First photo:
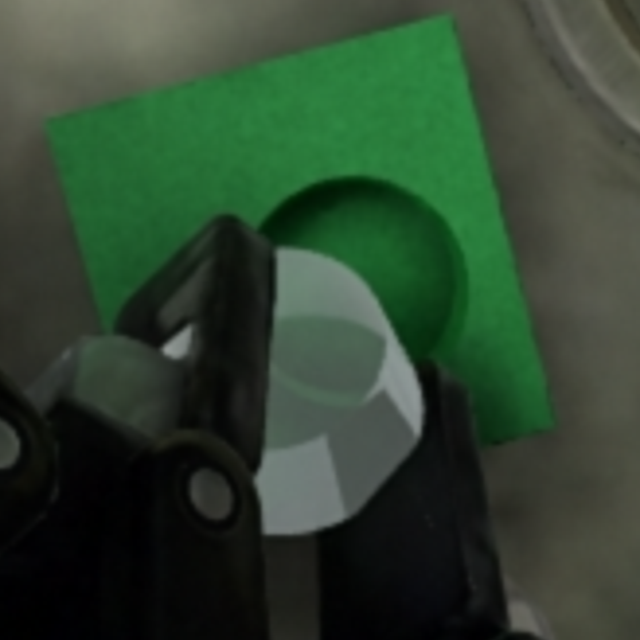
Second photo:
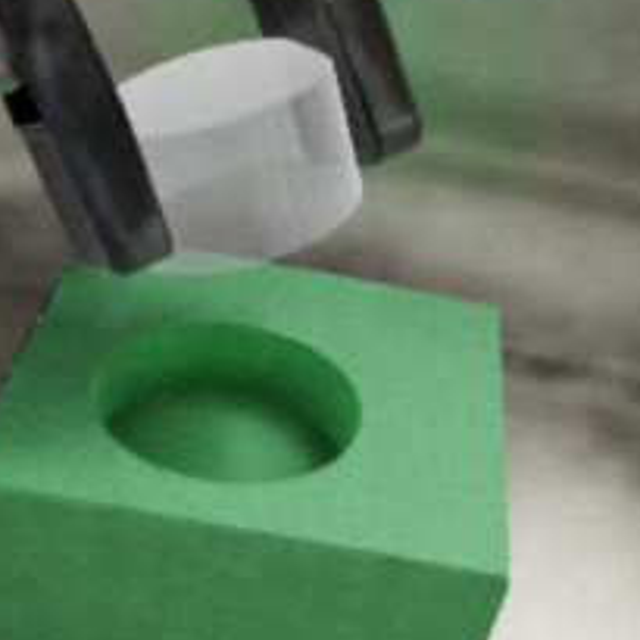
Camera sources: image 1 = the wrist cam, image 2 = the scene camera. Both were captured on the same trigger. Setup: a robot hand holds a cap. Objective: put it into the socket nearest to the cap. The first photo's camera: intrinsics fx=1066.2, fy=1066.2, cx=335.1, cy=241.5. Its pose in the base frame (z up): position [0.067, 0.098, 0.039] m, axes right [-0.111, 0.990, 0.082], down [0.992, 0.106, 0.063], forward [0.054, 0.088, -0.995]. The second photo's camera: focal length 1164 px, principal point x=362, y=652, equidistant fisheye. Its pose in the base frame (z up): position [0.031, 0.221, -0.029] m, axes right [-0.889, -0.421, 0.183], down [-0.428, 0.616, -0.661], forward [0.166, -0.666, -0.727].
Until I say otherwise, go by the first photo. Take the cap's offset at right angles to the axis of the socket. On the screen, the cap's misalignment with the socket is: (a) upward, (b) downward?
(b) downward
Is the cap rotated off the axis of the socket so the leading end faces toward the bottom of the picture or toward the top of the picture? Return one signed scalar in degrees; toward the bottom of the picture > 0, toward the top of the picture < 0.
-20.5
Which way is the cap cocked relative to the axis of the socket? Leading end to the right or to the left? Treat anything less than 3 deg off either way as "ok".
left
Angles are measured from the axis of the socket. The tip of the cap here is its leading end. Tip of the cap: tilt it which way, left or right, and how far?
7.5° to the right
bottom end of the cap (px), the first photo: x=273, y=353
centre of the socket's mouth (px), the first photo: x=354, y=292
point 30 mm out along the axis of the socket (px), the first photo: x=380, y=321
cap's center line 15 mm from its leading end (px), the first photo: x=293, y=419
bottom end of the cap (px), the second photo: x=244, y=212
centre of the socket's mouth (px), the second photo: x=227, y=395
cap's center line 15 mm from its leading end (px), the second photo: x=212, y=104
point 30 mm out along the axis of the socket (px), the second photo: x=259, y=176
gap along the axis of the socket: 18.6 mm
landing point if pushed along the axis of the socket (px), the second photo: x=226, y=336
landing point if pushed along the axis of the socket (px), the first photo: x=270, y=332
